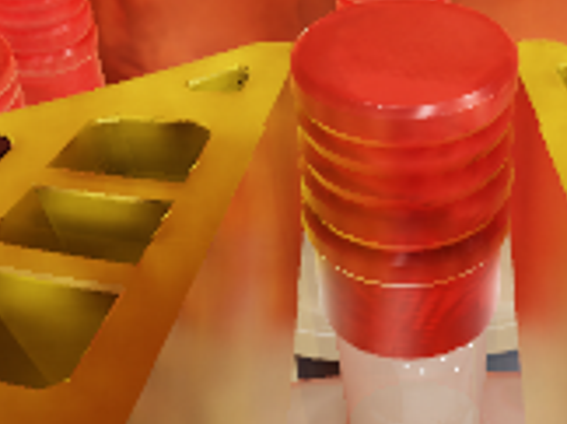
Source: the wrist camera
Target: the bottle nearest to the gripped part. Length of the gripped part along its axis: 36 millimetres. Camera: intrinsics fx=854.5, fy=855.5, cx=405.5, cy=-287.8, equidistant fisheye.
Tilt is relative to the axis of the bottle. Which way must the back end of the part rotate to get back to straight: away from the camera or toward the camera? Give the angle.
Toward the camera, 4°
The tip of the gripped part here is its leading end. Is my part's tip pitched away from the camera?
No.
